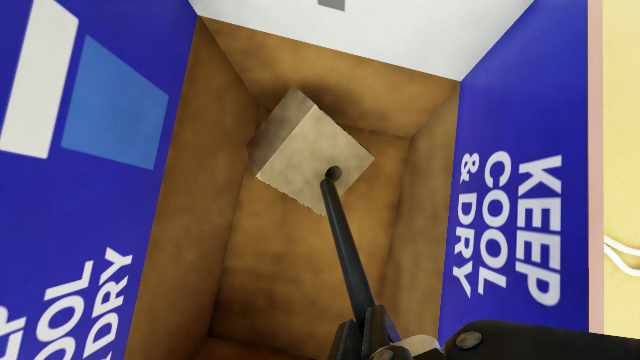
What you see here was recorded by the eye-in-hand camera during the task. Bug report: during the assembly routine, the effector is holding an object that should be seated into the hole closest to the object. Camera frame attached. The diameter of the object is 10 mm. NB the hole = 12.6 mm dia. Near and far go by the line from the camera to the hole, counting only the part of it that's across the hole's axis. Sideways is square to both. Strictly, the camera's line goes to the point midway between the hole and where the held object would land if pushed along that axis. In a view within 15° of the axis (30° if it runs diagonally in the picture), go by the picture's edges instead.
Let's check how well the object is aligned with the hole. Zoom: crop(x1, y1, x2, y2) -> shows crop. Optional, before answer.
crop(280, 120, 380, 220)
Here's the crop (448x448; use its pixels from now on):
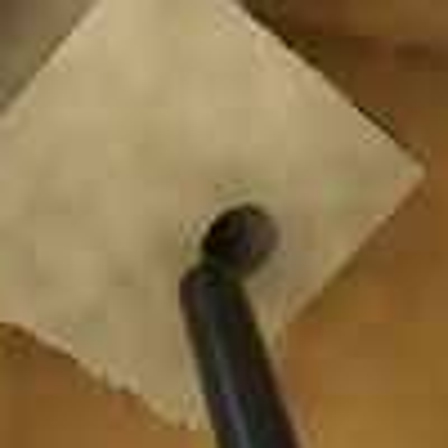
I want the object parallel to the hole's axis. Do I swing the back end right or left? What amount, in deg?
Right, 11°
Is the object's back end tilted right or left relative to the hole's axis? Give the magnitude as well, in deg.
Left, 11°
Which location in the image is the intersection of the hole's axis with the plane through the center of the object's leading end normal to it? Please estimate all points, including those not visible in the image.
[260, 268]
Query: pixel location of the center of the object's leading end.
[208, 281]
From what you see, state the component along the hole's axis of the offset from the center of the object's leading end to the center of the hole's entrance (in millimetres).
8 mm
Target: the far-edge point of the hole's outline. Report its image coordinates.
[259, 269]
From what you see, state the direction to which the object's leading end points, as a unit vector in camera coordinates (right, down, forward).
[-0.16, -0.57, 0.81]
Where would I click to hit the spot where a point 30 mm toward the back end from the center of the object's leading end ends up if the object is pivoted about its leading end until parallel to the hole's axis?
[292, 399]
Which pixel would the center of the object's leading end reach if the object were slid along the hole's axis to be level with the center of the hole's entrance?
[189, 255]
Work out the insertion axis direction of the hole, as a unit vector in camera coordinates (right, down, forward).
[-0.34, -0.49, 0.81]
